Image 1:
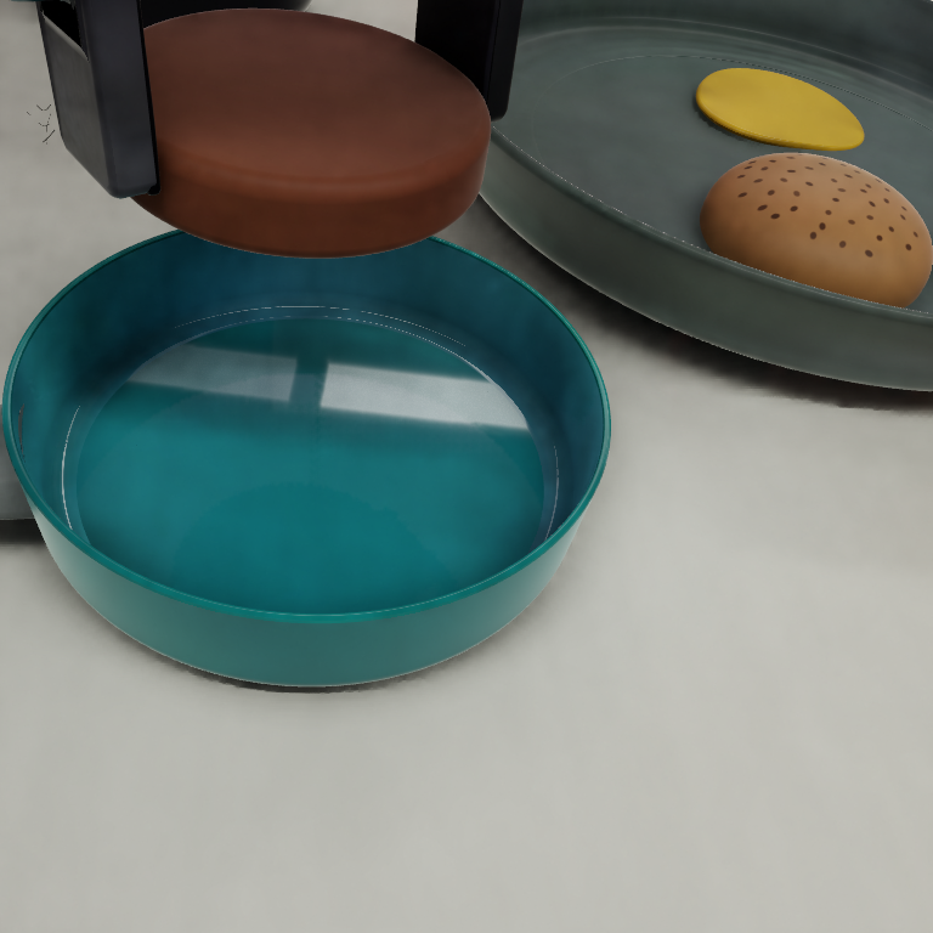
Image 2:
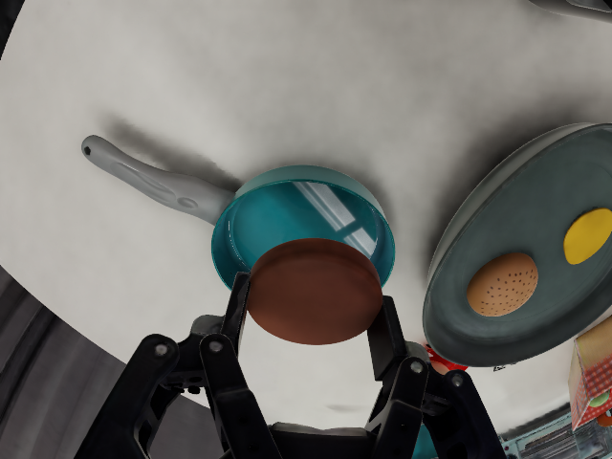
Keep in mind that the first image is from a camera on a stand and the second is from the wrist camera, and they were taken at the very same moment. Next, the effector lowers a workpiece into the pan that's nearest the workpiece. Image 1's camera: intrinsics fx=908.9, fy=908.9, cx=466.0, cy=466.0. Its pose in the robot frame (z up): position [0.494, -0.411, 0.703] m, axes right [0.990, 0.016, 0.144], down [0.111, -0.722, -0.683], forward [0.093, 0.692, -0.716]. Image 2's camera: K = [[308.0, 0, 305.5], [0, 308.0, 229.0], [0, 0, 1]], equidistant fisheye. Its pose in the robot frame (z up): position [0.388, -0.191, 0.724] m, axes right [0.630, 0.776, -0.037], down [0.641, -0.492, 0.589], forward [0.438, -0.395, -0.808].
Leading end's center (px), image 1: (299, 157)
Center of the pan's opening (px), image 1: (323, 373)
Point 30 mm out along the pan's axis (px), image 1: (329, 240)
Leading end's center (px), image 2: (315, 288)
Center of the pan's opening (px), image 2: (302, 263)
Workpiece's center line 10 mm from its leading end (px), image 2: (314, 303)
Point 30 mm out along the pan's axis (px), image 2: (299, 301)
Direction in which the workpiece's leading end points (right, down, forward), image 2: [0.04, -0.59, 0.80]
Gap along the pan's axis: 35.2 mm
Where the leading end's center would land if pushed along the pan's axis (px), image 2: (316, 243)
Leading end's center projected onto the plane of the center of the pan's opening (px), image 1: (297, 317)
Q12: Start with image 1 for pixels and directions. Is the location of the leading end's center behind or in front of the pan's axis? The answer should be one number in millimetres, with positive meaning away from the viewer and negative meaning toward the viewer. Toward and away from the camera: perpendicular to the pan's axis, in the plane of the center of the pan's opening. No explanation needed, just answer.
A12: 17.2
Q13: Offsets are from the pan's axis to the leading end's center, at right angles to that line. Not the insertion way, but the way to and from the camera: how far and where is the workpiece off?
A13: 17.2 mm too far from the camera
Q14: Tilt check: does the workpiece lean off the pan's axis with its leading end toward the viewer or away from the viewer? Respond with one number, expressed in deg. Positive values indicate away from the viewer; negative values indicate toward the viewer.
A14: 0
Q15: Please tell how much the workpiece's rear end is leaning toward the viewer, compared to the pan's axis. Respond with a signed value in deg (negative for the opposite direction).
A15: 0
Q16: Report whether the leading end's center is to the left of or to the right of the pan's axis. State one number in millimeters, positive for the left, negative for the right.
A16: 5.4
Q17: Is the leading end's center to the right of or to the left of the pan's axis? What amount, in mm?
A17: Left, 5.4 mm
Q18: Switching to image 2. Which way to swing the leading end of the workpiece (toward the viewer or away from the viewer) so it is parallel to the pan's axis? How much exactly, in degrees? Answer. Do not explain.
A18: 0 degrees
